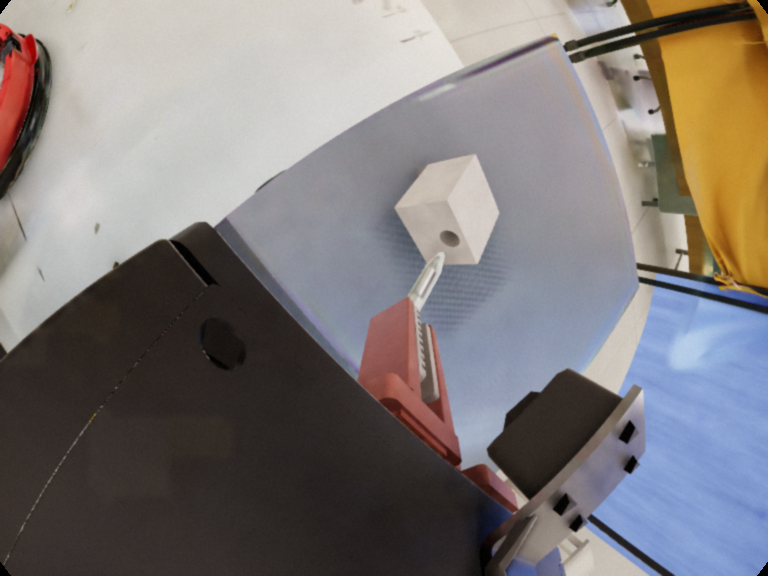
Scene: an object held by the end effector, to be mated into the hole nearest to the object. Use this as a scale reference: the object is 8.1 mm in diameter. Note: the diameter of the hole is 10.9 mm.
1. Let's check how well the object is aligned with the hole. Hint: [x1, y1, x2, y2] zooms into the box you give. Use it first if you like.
[390, 220, 490, 320]
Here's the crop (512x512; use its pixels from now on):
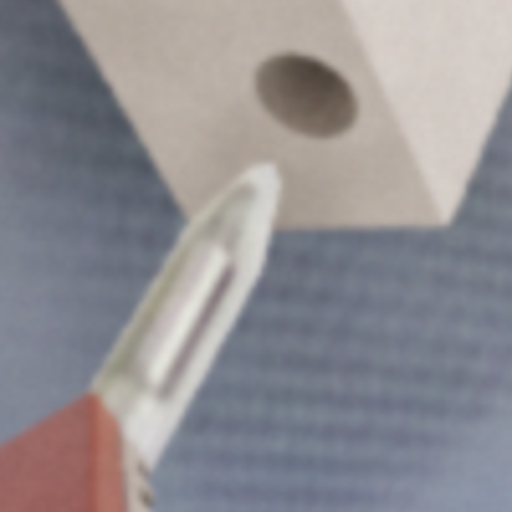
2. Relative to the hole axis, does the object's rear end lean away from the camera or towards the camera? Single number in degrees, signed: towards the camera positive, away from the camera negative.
6
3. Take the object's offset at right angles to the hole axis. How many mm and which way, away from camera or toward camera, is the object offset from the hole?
5.6 mm away from the camera.
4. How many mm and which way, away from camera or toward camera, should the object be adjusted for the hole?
5.6 mm toward the camera.
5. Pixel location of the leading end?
(270, 167)
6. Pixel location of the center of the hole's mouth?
(305, 96)
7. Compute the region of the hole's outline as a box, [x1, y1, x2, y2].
[254, 53, 357, 138]
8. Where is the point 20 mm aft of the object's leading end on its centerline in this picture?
(195, 298)
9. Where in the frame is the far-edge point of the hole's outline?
(288, 128)
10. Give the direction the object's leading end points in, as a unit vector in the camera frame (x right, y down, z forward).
[0.46, -0.67, 0.58]
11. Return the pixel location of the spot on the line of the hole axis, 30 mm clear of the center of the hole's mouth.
(184, 314)
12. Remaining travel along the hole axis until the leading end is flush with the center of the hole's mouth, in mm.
5.6 mm
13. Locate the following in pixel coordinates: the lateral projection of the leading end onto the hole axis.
(285, 133)
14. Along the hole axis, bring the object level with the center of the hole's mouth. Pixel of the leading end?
(290, 130)
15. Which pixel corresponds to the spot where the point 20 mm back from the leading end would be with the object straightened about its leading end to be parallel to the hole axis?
(189, 311)
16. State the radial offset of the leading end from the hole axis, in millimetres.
5.6
